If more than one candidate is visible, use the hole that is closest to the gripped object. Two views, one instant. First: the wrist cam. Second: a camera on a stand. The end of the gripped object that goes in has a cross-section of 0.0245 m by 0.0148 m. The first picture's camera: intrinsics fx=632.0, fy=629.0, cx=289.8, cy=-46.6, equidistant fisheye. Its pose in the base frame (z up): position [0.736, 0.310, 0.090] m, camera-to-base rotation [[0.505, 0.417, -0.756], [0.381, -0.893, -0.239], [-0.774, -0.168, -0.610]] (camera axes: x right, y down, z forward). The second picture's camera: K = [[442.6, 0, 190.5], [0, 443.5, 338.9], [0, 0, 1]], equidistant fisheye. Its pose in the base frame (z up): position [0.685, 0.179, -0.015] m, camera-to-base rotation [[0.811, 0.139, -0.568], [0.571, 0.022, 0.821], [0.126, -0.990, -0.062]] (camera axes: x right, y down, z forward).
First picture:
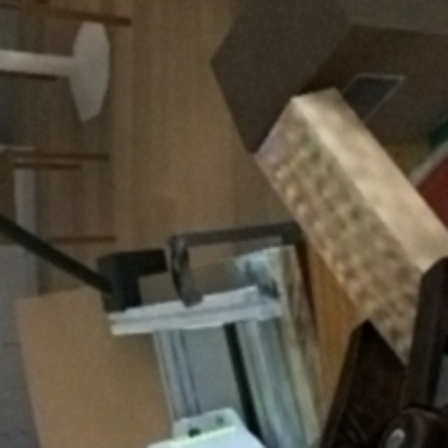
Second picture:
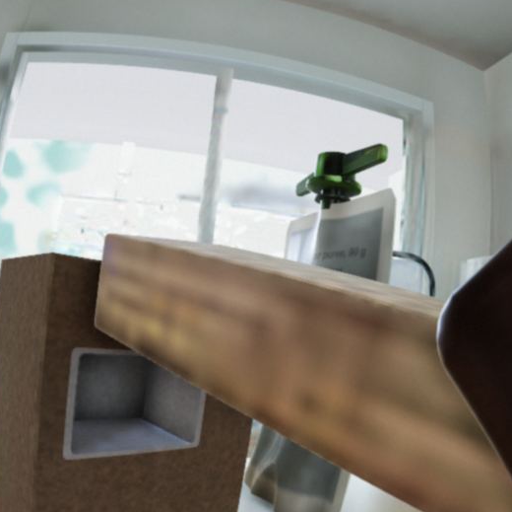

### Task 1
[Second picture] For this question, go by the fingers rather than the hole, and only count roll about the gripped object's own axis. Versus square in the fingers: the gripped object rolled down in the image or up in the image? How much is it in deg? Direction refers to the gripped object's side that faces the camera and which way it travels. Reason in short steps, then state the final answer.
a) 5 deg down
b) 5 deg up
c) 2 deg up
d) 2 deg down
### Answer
Across its leading end, its midline runs from [155, 324] to [168, 238]
Square in the fingers, that would run from [152, 324] to [171, 238]
So it's rolled about 5° down in the image
Final answer: a

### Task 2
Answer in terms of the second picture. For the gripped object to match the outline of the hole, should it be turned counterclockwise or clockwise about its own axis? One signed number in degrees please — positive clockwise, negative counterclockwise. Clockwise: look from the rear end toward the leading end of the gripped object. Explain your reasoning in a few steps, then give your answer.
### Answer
Across its leading end, its midline runs from [155, 324] to [168, 238]
Matched to the hole, that would run from [151, 324] to [171, 239]
So it's rolled about 6° counterclockwise
Final answer: 6

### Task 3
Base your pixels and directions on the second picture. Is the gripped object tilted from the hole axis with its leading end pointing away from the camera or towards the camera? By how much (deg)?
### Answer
4 deg towards

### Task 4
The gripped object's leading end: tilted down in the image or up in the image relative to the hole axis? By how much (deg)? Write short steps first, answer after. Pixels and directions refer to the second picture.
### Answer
Leading end at [161, 282]
30 mm back along its center line: [308, 334]
If it were straight, that would be at [309, 290]
The difference has a component of 40.6 px down in the image
At about 8.37 px/mm, that's 40.6 / 8.37 = 4.9 mm
Its rear end leans asin(4.9 / 30) = 9° that way, so its leading end points up in the image
Final answer: 9 deg up

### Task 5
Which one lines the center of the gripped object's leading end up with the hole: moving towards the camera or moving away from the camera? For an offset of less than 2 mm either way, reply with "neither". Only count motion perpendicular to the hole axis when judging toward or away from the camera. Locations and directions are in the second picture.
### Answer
Away

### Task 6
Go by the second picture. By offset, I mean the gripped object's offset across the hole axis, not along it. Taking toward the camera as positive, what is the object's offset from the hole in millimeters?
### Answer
4.6 mm
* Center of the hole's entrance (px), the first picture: [352, 109]
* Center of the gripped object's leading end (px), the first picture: [293, 122]
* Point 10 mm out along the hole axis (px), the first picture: [368, 138]
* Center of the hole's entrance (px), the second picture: [142, 403]
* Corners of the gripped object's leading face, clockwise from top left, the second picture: [102, 232], [221, 244], [208, 322], [92, 327]
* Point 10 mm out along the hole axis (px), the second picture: [176, 418]
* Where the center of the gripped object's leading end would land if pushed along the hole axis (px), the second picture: [150, 281]
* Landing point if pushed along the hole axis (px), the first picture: [288, 112]

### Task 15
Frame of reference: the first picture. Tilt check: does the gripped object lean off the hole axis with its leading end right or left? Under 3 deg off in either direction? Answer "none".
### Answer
Left

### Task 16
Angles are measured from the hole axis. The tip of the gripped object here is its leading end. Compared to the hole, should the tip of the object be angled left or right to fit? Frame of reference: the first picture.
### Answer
Right.

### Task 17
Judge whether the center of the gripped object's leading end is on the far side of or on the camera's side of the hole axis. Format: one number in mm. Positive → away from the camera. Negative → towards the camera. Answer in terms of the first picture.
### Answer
-15.3

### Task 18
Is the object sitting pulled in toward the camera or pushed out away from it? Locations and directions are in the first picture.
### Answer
Pulled in toward the camera, 15.3 mm.
